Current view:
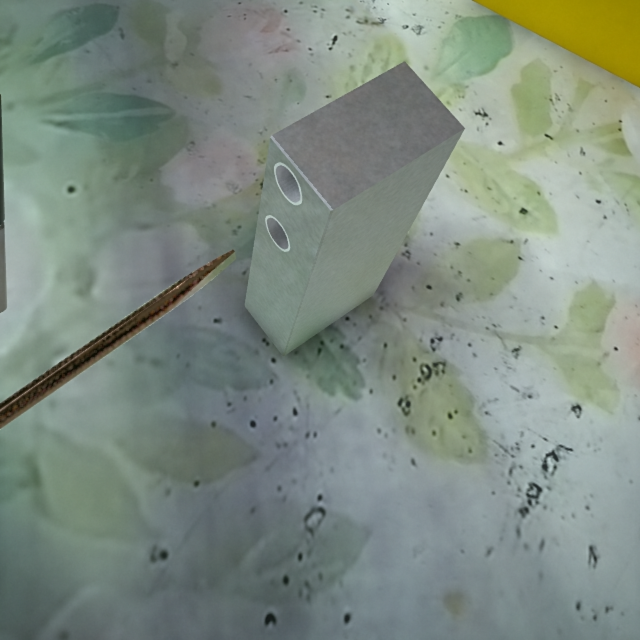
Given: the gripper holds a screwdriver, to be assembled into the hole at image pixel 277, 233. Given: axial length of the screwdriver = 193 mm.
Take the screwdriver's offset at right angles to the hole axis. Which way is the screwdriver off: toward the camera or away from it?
Toward the camera, 9.1 mm.
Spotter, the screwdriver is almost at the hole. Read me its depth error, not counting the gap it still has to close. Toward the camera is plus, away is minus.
+9.1 mm
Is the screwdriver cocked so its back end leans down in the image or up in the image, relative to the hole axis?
down
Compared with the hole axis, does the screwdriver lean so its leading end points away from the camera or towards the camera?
towards
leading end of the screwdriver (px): (234, 254)
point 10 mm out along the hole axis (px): (248, 251)
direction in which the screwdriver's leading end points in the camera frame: [0.78, -0.58, 0.22]
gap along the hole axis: 16.4 mm
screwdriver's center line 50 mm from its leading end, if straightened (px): (61, 359)
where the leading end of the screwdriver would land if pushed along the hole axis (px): (285, 223)
